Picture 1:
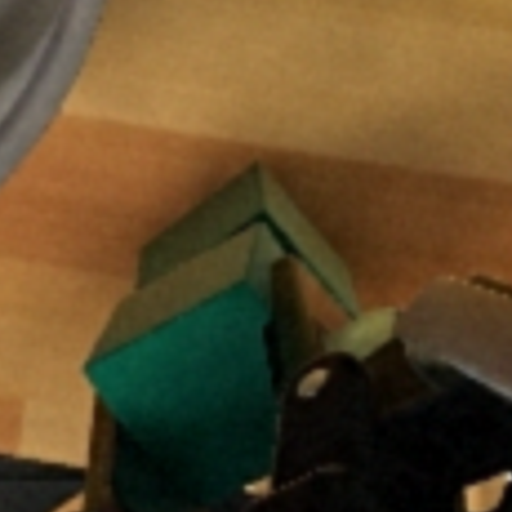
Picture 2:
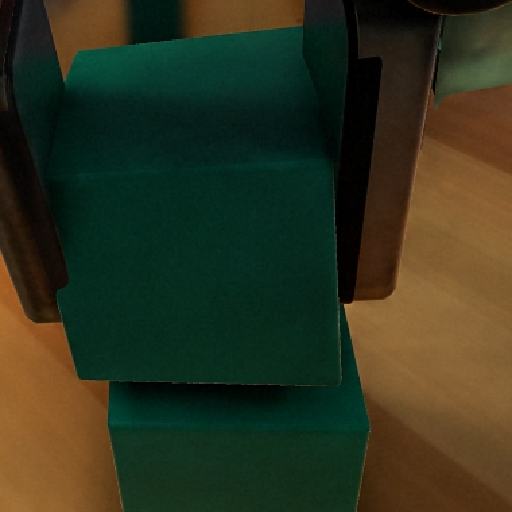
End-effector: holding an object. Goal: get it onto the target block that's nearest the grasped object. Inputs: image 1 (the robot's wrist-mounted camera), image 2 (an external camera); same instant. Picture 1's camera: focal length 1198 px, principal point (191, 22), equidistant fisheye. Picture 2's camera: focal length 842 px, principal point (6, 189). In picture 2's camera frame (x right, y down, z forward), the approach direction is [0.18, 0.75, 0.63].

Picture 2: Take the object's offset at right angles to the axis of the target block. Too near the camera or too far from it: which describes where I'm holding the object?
Too far from it.
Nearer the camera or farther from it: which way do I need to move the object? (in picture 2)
Nearer the camera.
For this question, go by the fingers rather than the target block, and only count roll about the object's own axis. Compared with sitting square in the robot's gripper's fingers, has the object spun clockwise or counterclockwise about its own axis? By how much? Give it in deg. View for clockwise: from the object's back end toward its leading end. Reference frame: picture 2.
Clockwise, 6°
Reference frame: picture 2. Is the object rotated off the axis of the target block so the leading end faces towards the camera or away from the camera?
Towards
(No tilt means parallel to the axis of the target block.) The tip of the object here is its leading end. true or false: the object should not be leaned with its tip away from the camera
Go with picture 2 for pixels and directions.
false
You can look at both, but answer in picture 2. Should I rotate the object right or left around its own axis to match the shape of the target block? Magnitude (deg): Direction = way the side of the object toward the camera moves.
Right, 5°
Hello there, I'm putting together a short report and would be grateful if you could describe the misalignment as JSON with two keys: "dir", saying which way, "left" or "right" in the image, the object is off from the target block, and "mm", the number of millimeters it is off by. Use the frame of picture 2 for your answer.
{"dir": "left", "mm": 2.0}
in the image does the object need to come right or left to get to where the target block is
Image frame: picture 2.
right
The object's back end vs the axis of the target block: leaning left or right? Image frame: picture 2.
Left
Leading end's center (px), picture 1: (235, 330)
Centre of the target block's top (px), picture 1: (249, 320)
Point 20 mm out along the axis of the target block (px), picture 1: (254, 373)
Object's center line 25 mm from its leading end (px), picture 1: (217, 392)
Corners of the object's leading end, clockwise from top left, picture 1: (118, 300), (263, 218), (354, 358), (209, 433)
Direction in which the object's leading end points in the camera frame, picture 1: [0.14, -0.14, 0.98]
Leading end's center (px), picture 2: (210, 298)
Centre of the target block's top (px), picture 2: (227, 328)
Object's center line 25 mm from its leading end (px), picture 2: (185, 128)
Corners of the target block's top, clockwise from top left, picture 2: (116, 249), (332, 243), (371, 431), (105, 425)
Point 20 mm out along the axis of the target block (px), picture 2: (225, 211)
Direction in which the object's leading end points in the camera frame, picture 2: [0.24, 0.82, 0.52]
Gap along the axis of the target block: 3.9 mm
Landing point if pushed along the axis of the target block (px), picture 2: (211, 318)
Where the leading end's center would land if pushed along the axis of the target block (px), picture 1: (235, 320)
